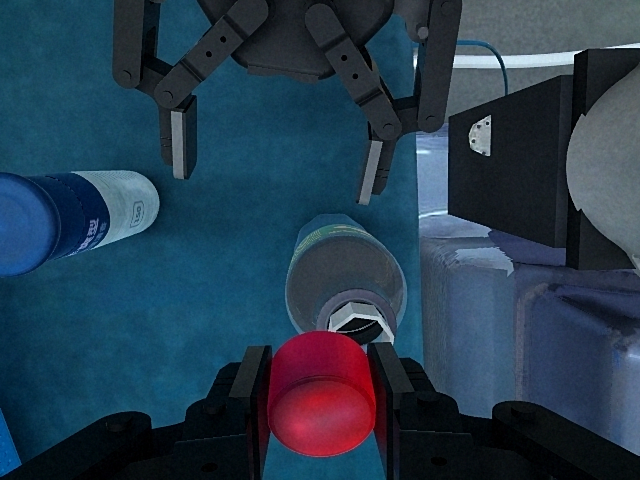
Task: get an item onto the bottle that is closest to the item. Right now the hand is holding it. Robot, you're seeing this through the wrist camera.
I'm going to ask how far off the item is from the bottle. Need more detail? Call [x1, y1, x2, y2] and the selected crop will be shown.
[220, 240, 450, 470]
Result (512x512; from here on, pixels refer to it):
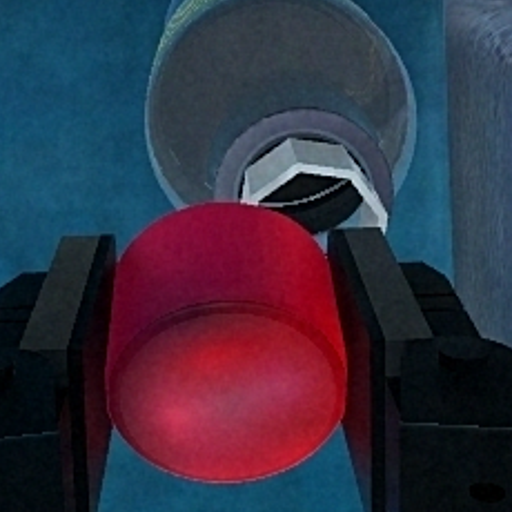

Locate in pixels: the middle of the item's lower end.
(222, 294)

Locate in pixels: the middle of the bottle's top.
(315, 233)

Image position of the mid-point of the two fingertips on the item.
(224, 320)

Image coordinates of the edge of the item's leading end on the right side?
(332, 276)

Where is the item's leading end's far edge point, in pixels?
(242, 377)

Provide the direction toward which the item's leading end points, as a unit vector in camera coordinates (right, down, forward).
[-0.03, -0.42, 0.91]

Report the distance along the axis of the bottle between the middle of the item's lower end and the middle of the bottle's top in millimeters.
33.2 mm

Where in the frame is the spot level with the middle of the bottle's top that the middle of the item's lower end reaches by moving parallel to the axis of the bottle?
(217, 215)

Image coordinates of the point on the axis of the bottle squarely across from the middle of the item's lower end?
(340, 316)

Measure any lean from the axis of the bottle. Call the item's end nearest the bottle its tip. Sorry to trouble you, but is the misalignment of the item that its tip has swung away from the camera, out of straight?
No

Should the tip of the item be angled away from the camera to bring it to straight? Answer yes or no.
yes

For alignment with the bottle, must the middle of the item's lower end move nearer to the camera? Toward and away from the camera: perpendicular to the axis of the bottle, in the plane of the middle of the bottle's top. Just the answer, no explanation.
No

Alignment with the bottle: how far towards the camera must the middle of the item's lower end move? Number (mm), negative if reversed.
-6.2
